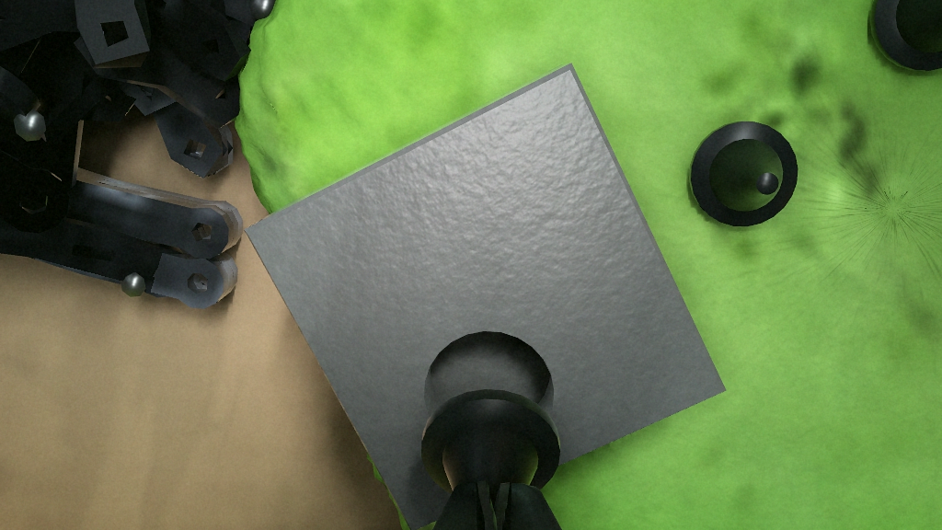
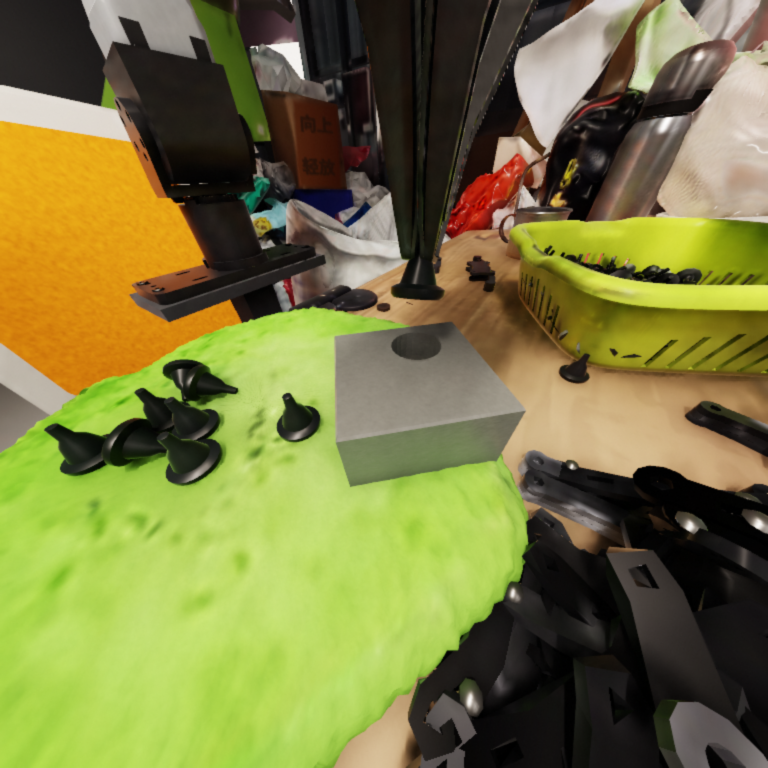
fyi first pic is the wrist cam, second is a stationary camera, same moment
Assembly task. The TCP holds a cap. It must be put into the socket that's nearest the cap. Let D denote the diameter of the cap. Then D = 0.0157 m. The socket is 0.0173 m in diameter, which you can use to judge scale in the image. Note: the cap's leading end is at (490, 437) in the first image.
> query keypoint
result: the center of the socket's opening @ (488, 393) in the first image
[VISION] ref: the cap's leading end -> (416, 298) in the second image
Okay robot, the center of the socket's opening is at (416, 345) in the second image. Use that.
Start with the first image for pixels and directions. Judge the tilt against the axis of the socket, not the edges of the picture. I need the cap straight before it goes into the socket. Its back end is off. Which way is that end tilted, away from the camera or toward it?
Away from the camera.
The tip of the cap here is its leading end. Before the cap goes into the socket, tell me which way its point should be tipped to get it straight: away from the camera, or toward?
Away
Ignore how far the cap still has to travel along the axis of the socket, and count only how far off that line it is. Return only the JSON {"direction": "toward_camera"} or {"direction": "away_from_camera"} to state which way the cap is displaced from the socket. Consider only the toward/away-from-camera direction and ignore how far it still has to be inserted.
{"direction": "toward_camera"}
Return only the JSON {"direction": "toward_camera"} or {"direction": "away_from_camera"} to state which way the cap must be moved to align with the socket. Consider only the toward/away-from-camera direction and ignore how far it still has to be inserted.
{"direction": "away_from_camera"}
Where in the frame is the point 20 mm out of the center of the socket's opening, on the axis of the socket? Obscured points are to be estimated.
(485, 454)
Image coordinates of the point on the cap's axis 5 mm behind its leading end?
(489, 467)
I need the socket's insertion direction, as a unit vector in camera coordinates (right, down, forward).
[0.04, -0.20, 0.98]
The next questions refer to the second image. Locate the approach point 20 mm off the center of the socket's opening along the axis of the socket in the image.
(419, 286)
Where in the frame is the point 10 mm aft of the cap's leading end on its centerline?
(420, 260)
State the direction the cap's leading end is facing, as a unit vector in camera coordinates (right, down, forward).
[-0.06, 0.91, 0.41]
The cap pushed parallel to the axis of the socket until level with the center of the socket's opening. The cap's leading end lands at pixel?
(413, 346)
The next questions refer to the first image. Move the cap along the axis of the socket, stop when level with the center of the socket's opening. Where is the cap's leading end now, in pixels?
(493, 388)
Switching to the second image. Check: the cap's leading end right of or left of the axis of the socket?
left
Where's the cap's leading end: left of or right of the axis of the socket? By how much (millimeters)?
left, 0.7 mm
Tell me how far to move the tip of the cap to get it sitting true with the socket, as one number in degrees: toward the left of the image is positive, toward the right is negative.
-3.2°
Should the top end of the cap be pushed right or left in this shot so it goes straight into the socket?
Left.
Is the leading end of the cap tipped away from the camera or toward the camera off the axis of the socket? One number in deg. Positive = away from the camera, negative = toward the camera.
-18.6
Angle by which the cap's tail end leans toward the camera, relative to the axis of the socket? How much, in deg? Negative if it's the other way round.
-18.6
